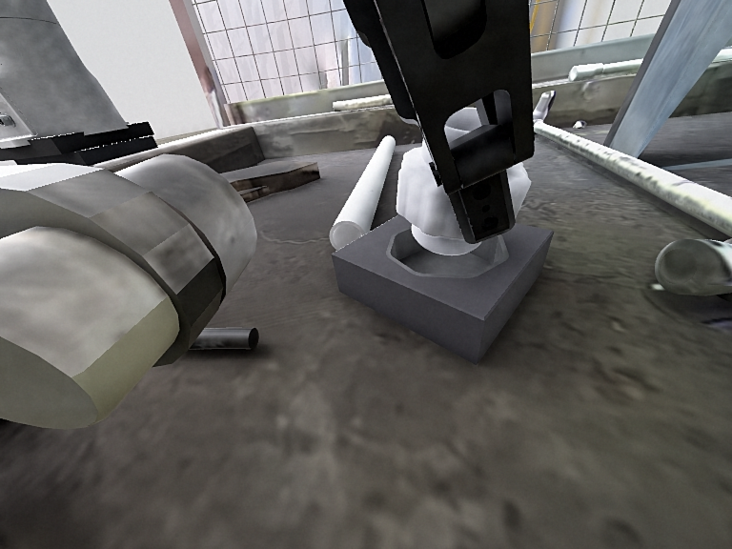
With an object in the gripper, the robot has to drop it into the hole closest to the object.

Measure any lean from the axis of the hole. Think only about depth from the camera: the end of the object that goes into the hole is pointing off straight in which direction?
Away from the camera
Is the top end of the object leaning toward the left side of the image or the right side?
Right side
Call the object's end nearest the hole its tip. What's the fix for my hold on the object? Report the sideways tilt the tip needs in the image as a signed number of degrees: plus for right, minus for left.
8°
